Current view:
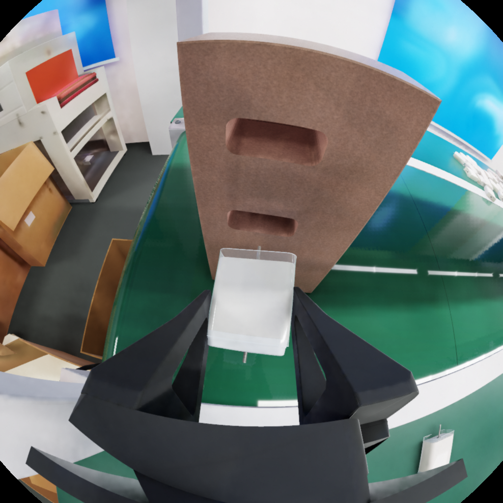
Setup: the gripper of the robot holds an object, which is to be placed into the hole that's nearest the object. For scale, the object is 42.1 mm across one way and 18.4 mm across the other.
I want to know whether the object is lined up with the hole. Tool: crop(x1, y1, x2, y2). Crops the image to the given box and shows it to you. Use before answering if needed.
crop(170, 190, 430, 450)
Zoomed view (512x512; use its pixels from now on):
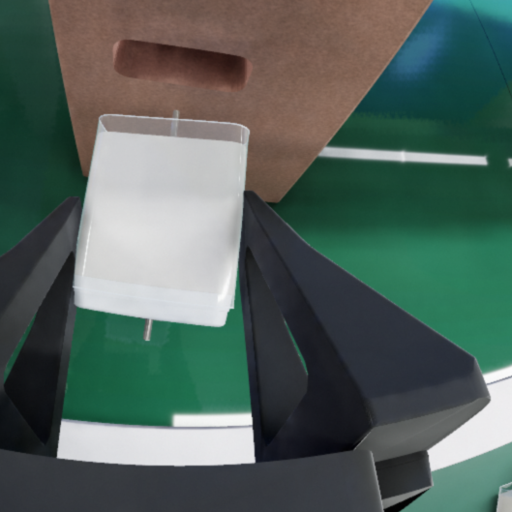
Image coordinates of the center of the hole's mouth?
(181, 67)
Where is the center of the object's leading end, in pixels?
(176, 110)
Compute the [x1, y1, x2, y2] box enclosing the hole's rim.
[112, 40, 252, 91]
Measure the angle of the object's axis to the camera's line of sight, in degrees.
67°
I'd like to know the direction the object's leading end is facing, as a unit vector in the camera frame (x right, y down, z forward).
[0.13, -0.92, 0.37]
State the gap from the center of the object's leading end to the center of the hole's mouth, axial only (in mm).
16.0 mm
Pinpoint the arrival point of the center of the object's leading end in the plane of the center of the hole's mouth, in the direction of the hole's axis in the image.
(182, 67)
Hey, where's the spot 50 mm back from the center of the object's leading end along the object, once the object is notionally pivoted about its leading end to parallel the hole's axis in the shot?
(153, 285)
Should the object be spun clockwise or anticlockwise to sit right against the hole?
clockwise
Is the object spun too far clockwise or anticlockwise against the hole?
anticlockwise
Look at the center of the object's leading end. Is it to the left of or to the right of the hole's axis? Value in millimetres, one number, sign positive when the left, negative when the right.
-0.2
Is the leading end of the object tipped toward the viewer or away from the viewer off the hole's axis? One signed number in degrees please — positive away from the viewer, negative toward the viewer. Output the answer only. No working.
-9
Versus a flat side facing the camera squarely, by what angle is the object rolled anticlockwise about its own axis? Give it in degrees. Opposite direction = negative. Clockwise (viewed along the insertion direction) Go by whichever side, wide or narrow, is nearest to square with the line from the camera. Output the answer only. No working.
+8
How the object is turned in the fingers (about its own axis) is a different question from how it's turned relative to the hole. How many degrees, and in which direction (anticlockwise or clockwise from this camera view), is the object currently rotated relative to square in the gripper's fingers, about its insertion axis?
7°, anticlockwise
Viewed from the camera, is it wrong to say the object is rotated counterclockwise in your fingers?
No
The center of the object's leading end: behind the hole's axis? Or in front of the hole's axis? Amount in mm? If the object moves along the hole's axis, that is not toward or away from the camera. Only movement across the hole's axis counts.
0.0 mm
